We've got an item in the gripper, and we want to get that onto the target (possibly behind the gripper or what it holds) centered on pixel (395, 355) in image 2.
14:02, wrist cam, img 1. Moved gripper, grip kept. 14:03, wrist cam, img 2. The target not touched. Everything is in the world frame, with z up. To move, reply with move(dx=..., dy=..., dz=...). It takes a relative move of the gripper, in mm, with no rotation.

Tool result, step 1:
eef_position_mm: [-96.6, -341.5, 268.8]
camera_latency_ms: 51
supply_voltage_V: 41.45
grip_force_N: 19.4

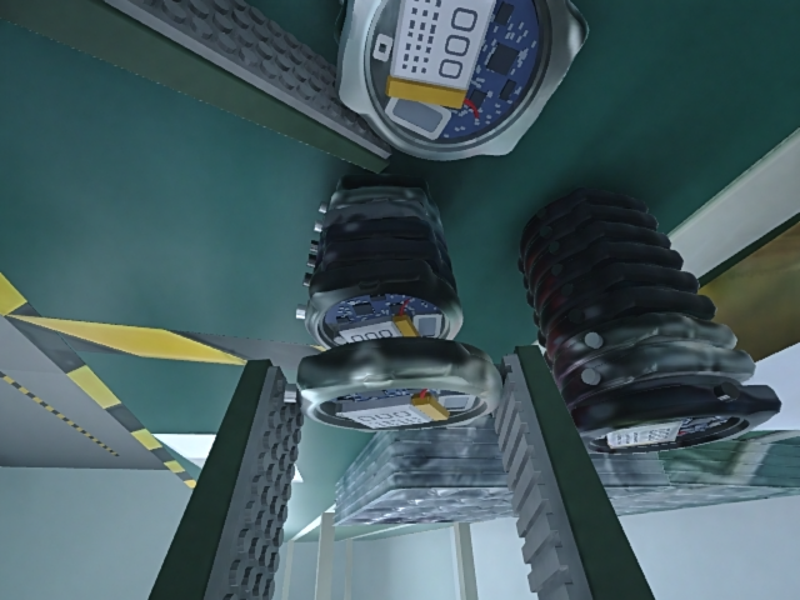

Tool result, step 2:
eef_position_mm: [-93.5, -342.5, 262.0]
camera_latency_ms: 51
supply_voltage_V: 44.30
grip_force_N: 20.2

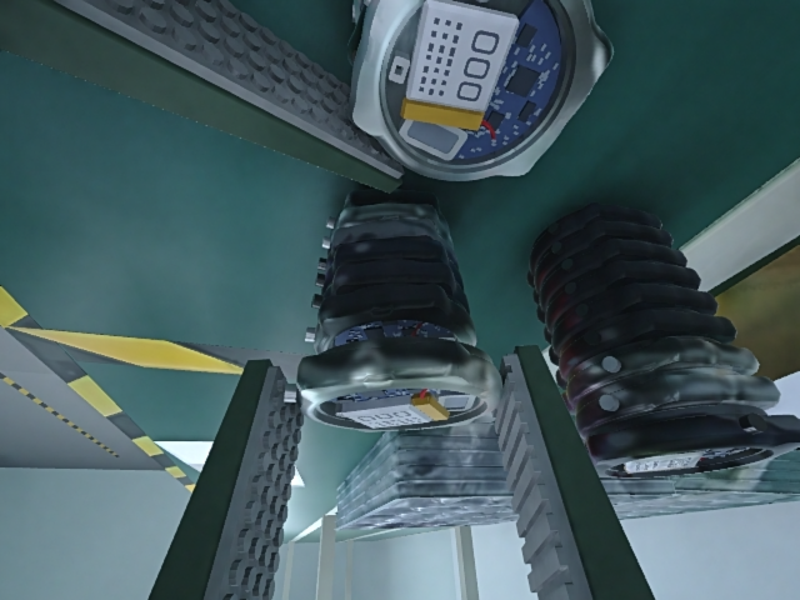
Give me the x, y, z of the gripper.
[-93.5, -342.5, 262.0]
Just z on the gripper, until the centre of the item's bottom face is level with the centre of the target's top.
move(dx=0.0, dy=0.0, dz=-10.8)
